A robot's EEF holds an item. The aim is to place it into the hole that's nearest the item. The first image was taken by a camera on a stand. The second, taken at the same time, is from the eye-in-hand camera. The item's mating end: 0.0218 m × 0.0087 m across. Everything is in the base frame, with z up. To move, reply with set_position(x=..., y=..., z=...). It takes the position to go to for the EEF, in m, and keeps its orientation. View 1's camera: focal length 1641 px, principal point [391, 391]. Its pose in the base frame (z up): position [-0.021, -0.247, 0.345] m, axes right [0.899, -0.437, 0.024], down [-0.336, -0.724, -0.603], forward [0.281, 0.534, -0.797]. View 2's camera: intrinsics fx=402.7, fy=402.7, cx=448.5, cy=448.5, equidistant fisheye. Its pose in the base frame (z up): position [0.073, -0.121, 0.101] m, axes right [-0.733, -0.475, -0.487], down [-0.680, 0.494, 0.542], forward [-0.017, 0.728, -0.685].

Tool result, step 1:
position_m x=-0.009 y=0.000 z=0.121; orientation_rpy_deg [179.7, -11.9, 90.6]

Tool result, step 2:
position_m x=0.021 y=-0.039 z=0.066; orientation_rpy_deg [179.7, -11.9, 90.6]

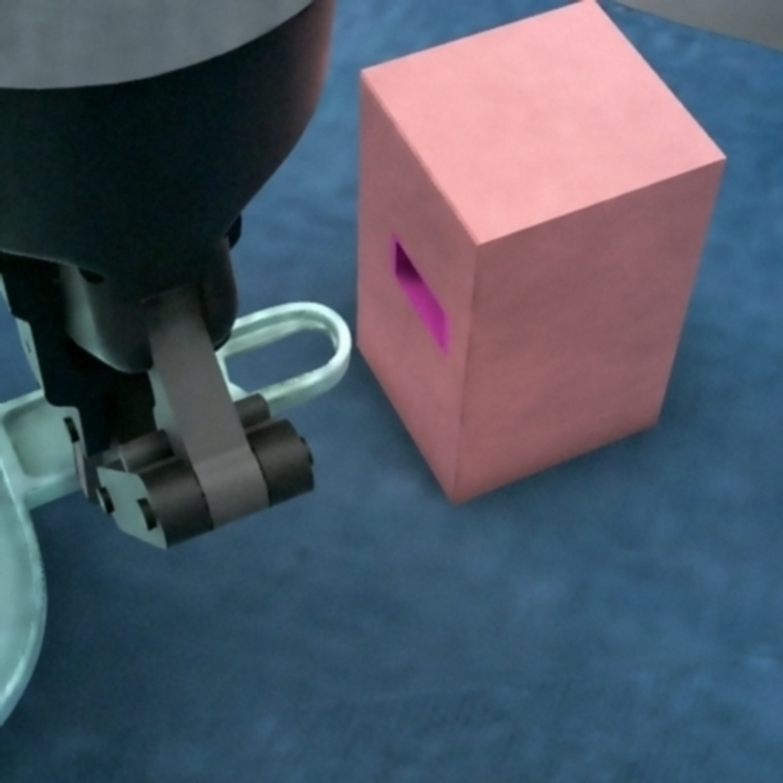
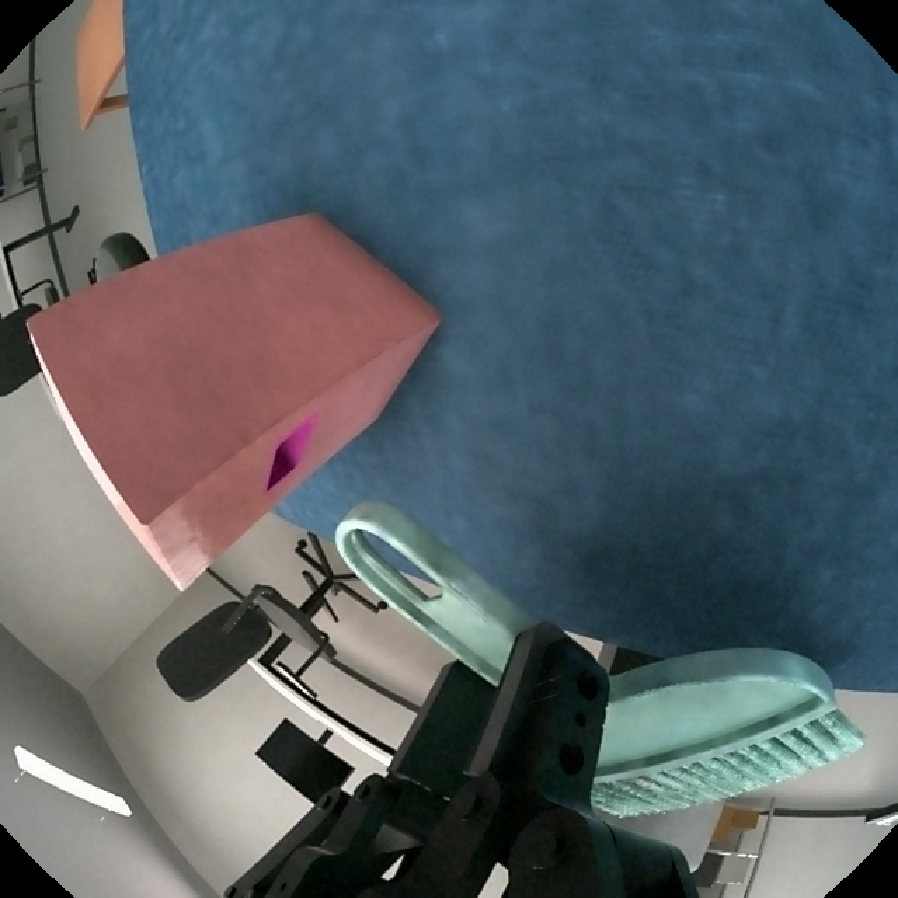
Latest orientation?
[179.7, -11.9, 90.6]
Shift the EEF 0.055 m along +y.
set_position(x=0.021, y=0.016, z=0.066)
